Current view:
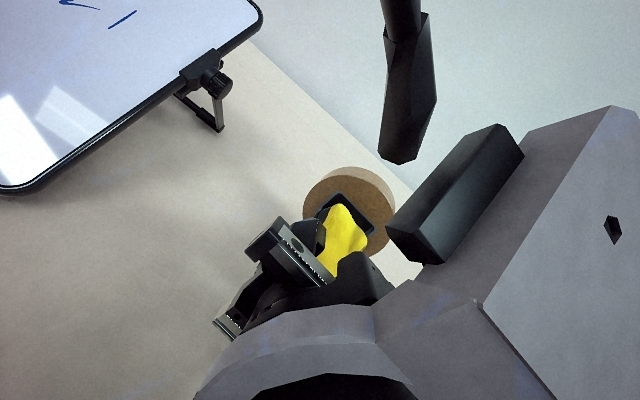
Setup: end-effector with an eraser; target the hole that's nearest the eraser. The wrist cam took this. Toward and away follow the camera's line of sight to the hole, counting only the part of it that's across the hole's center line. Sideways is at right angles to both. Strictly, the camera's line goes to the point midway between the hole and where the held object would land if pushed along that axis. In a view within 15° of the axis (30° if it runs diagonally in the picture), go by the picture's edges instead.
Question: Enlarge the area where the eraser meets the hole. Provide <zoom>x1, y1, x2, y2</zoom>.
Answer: <zoom>280, 160, 400, 280</zoom>
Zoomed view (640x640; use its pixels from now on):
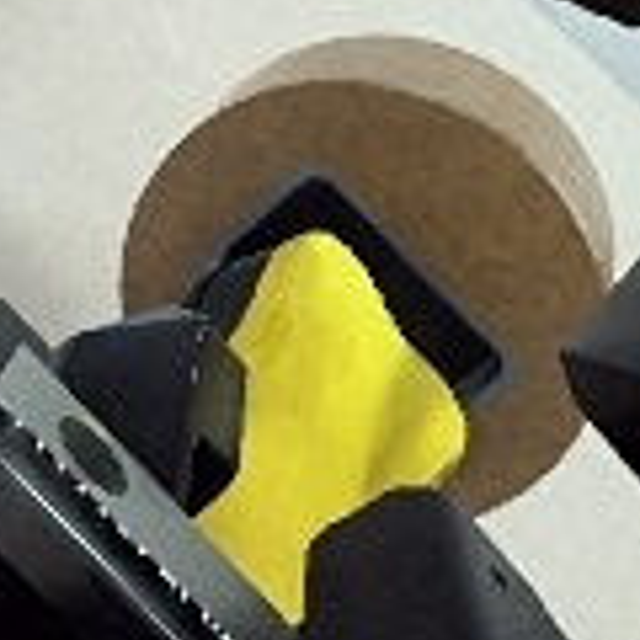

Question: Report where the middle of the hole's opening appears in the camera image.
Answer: [353, 320]

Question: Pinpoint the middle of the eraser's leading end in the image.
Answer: [345, 339]

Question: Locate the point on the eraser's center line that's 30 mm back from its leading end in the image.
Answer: [245, 487]

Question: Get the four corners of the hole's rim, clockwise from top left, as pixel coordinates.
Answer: [198, 274], [314, 167], [514, 368], [389, 464]

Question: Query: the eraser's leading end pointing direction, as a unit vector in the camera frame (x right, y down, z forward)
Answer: [0.47, -0.54, 0.70]

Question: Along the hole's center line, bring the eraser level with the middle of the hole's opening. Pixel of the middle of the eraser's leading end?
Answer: [353, 320]

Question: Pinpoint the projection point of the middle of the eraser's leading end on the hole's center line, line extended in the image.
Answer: [344, 339]

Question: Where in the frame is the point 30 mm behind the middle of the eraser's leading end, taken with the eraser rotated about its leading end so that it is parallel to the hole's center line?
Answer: [295, 447]

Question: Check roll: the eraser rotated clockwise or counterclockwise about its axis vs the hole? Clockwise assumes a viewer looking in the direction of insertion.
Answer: Clockwise

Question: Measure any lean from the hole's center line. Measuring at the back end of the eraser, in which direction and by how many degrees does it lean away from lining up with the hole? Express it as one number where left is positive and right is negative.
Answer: +7°

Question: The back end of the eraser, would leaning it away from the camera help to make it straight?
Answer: No

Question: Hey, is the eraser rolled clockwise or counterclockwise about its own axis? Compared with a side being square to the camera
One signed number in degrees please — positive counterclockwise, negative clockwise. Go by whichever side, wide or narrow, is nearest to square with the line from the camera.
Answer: -28
